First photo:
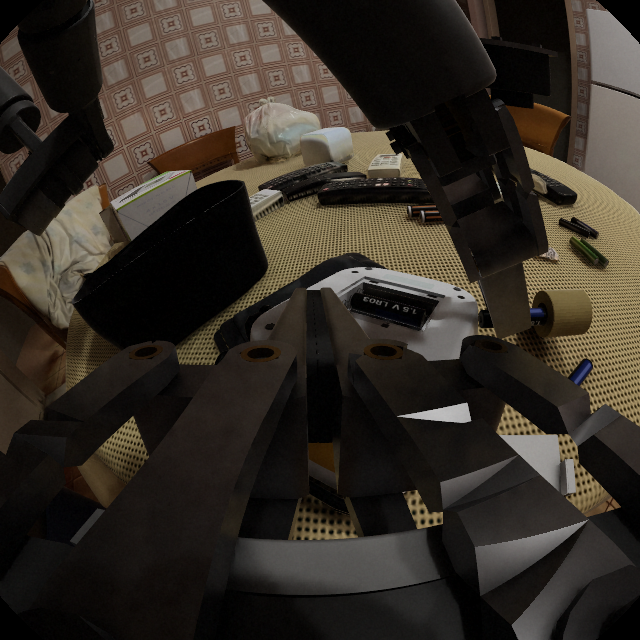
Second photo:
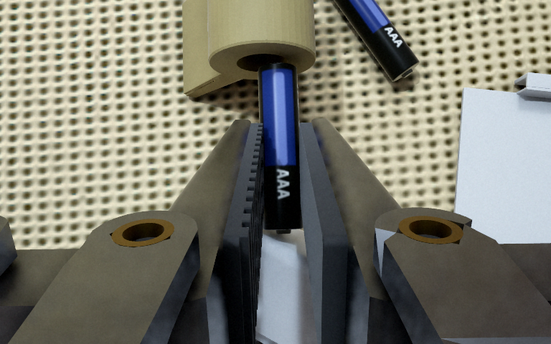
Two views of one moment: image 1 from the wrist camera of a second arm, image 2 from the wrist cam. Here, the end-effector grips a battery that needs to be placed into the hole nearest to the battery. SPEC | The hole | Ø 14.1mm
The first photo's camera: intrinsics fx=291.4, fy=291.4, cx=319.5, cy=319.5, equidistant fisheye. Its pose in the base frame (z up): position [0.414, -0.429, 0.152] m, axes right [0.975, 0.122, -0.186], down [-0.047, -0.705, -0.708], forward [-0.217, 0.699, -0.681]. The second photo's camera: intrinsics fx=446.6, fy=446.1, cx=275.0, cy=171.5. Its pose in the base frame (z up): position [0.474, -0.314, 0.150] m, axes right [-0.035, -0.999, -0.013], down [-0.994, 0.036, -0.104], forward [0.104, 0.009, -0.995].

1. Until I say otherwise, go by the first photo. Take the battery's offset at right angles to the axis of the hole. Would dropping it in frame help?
No
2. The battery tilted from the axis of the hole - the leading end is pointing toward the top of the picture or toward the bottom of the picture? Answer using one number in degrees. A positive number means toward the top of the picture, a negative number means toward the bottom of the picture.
0
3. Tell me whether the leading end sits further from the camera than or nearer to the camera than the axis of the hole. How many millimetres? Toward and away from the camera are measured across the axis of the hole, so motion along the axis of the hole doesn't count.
nearer, 4 mm
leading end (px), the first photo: (542, 316)
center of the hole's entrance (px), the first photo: (542, 314)
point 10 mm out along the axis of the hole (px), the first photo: (529, 314)
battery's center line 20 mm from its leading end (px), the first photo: (515, 317)
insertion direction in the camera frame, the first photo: [0.98, -0.05, -0.22]
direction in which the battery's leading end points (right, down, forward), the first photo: [0.98, -0.04, -0.21]
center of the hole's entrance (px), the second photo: (262, 63)
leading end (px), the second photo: (277, 67)
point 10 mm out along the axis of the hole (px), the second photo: (263, 98)
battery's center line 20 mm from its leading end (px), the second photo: (280, 140)
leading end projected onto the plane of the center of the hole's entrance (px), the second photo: (277, 60)
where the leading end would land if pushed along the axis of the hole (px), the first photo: (545, 316)
